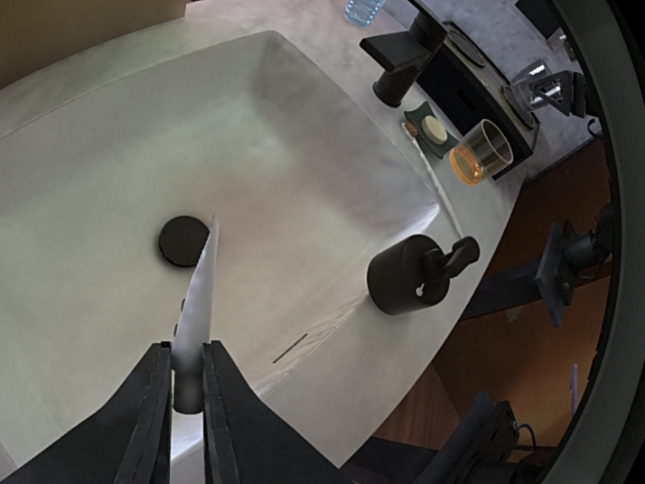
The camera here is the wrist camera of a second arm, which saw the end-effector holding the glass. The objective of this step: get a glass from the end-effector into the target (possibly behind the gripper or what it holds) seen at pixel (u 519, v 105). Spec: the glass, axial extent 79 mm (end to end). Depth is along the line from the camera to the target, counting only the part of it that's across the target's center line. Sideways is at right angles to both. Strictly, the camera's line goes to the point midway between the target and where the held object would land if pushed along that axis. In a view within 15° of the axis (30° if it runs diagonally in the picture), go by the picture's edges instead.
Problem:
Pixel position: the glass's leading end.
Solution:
(519, 96)

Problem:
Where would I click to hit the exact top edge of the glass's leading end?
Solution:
(510, 80)

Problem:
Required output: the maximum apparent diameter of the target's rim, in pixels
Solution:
48 px

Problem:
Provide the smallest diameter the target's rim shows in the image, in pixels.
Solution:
10 px

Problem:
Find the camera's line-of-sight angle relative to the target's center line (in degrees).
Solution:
75.6°

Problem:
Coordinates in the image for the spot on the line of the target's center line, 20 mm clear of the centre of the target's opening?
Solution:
(527, 99)

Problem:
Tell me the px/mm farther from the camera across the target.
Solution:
0.1

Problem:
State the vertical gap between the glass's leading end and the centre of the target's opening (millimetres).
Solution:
14.5 mm

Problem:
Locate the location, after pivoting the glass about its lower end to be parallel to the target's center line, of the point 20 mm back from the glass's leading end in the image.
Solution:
(526, 89)

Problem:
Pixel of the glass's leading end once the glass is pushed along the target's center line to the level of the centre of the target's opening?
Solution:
(514, 101)

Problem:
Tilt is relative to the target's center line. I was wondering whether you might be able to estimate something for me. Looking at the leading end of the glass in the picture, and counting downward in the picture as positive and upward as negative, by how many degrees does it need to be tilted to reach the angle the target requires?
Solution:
+9.9°

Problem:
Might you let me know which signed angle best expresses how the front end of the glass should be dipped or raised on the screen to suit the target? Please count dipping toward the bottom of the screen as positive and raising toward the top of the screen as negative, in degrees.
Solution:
+9.9°
